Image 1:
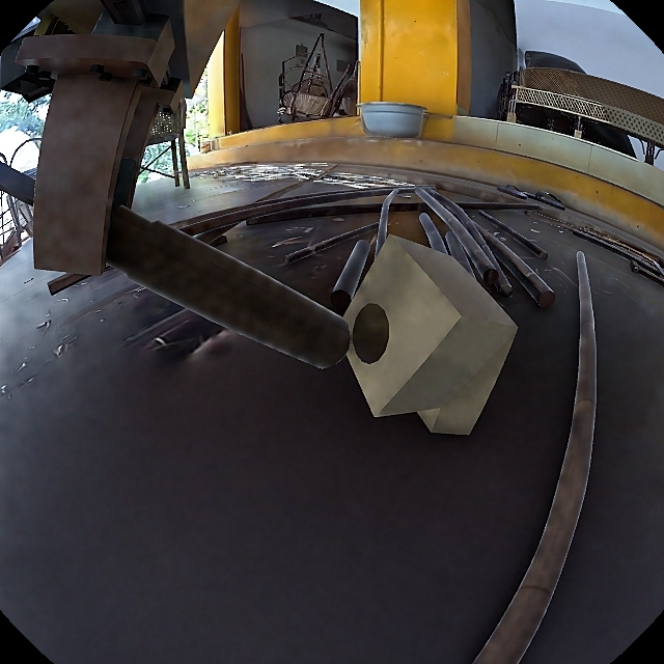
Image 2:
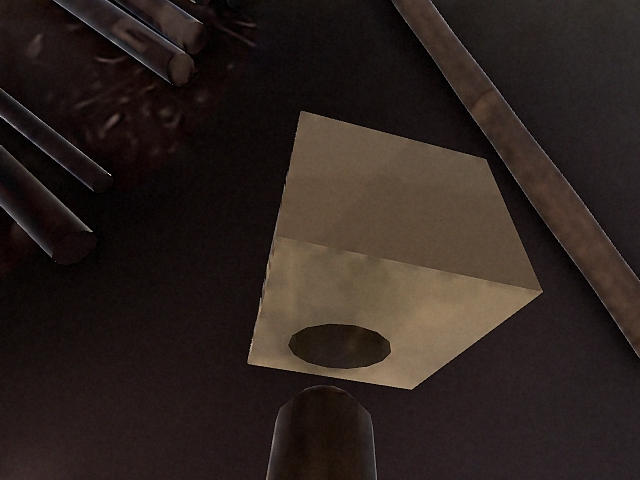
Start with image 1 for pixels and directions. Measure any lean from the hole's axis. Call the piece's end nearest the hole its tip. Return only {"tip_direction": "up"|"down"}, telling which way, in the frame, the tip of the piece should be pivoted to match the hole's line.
{"tip_direction": "up"}

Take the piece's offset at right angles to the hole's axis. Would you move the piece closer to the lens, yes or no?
Yes

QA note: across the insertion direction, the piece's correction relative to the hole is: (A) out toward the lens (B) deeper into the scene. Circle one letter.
A

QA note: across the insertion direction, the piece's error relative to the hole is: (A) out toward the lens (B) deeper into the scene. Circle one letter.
B

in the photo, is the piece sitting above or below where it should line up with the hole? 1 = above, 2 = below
2

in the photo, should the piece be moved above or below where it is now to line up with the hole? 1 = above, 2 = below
1

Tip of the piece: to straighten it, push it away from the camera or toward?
Toward
